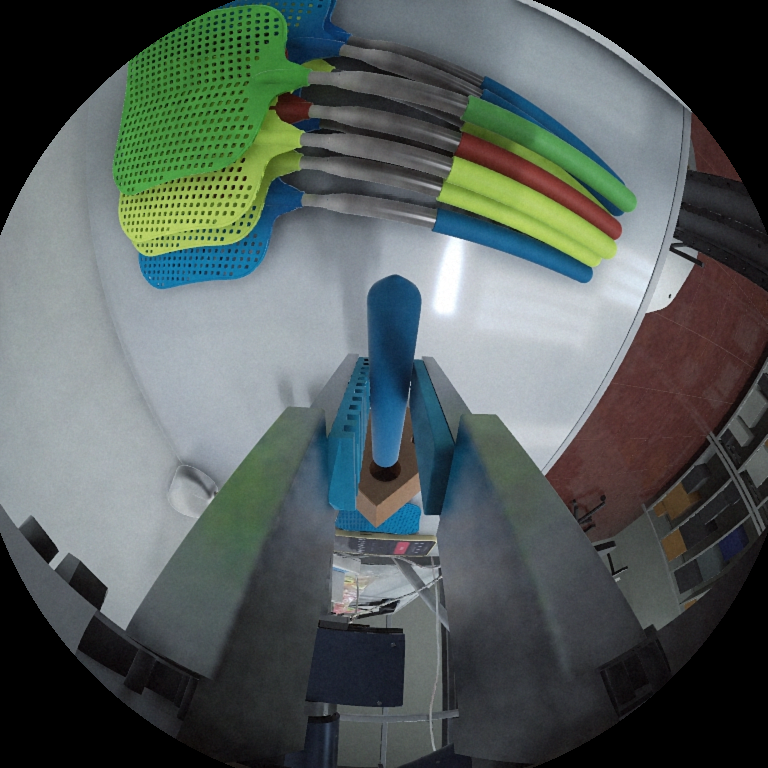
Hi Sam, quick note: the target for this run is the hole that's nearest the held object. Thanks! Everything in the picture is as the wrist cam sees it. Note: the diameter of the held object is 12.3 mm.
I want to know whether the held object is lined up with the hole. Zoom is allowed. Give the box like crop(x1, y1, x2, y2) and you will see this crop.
crop(320, 360, 480, 520)
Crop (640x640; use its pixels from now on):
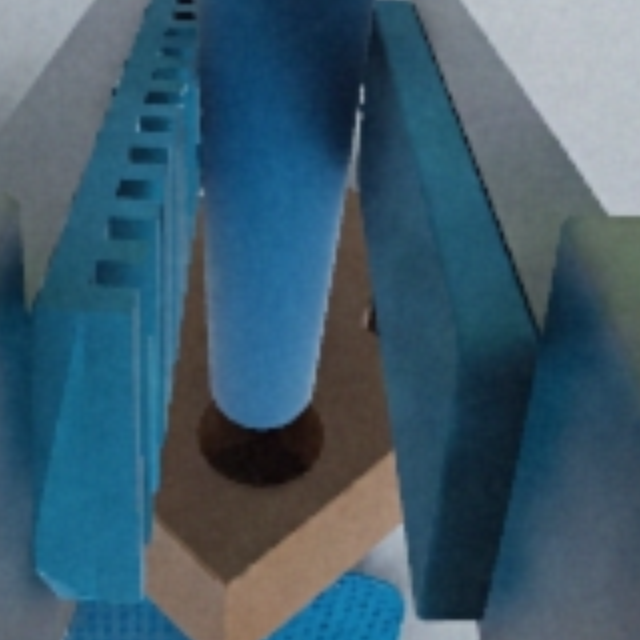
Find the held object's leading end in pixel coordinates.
(261, 382)
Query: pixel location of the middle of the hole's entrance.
(260, 433)
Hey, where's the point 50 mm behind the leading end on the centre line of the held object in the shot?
(275, 151)
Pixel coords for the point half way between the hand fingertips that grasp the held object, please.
(278, 85)
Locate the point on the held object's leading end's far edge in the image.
(264, 335)
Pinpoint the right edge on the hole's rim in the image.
(324, 437)
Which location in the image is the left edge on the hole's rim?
(197, 429)
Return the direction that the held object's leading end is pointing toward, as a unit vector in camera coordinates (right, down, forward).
[-0.02, 0.59, 0.81]
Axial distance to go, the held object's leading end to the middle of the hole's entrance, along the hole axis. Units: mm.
16.8 mm
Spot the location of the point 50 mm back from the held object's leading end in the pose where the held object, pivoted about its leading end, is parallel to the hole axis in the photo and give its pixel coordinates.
(284, 40)
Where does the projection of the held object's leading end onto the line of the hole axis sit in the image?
(266, 356)
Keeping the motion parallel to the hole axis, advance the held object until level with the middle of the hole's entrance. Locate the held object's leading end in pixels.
(256, 458)
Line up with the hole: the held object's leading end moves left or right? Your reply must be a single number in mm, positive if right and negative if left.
0.3
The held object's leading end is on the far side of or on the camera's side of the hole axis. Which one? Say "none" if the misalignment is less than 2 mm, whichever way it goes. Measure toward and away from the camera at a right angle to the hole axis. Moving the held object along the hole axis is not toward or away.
Camera's side
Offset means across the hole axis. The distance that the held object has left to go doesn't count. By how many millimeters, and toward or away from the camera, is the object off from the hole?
4.1 mm toward the camera.
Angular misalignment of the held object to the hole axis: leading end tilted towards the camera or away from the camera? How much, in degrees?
Away, 15°
